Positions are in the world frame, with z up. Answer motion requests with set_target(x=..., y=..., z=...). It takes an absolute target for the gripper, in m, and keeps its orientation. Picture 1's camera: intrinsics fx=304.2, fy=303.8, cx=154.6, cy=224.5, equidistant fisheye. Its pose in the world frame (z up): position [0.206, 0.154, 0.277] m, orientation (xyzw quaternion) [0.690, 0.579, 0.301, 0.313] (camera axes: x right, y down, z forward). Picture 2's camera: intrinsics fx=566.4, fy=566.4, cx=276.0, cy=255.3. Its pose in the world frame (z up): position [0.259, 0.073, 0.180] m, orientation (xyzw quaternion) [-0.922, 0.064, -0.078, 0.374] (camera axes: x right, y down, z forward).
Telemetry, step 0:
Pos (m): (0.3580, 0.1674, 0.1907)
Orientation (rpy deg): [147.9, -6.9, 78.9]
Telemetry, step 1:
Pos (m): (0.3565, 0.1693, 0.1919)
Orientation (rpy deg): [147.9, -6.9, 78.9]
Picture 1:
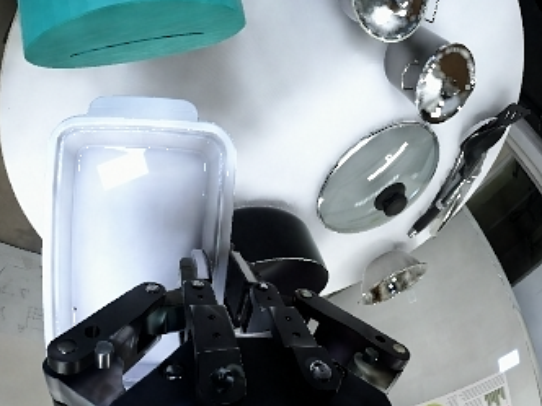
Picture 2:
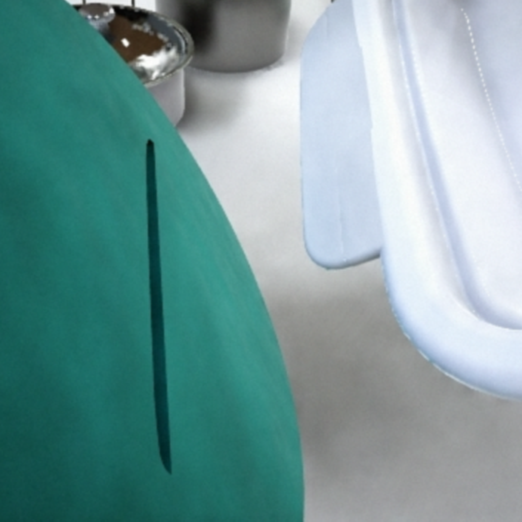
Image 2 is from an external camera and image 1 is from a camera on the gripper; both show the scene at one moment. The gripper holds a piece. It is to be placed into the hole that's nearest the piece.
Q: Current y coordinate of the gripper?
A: 0.1693
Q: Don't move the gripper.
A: set_target(x=0.3565, y=0.1693, z=0.1919)
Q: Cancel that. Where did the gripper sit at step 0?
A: (0.3580, 0.1674, 0.1907)
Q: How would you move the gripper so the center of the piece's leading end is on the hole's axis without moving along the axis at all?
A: set_target(x=0.3613, y=0.1693, z=0.1840)
